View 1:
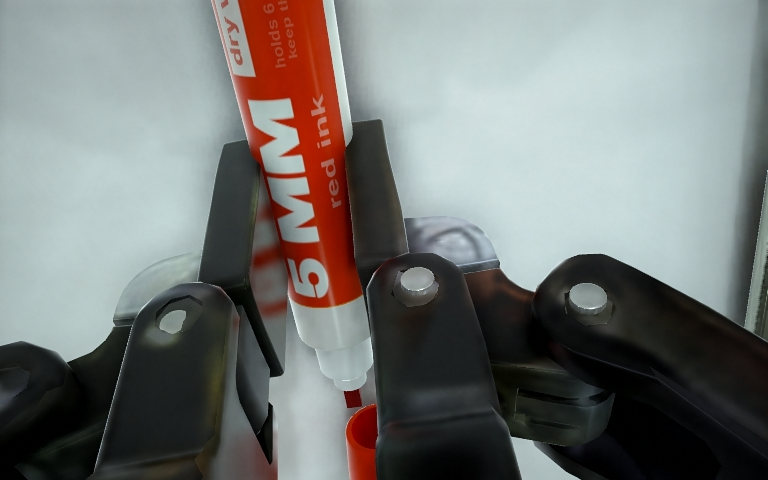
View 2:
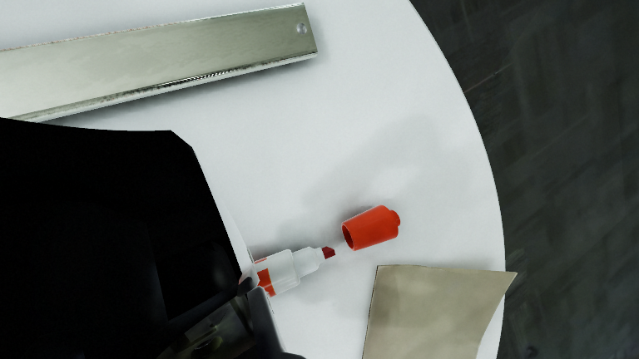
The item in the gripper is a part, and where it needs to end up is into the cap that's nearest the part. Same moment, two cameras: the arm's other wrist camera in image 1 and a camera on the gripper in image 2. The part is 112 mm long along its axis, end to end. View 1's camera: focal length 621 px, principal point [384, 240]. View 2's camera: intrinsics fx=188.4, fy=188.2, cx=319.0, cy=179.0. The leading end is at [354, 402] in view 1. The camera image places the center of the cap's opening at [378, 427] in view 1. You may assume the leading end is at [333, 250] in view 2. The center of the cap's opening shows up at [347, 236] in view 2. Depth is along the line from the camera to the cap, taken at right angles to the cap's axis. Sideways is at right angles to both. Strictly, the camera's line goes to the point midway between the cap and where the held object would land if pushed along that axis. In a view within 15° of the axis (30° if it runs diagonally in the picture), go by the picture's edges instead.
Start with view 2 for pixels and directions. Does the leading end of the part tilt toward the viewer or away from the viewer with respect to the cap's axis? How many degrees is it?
toward, 1°

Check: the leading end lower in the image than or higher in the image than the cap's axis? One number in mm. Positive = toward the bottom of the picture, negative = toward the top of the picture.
3.5

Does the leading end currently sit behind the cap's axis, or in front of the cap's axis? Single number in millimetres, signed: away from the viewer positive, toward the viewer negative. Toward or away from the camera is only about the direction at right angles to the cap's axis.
2.1

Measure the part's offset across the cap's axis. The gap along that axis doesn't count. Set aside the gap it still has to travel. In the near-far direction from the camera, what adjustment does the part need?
Move it nearer the camera.
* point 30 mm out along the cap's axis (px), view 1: [359, 320]
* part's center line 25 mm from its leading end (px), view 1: [335, 308]
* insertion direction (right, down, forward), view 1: [0.12, 0.85, 0.51]
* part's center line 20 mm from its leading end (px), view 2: [295, 266]
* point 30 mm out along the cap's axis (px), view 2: [289, 260]
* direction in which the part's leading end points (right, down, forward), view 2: [0.93, -0.30, 0.23]
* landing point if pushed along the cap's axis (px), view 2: [349, 244]
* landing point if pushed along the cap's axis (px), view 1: [360, 430]

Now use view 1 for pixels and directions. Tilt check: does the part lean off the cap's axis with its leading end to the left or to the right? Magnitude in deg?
0°
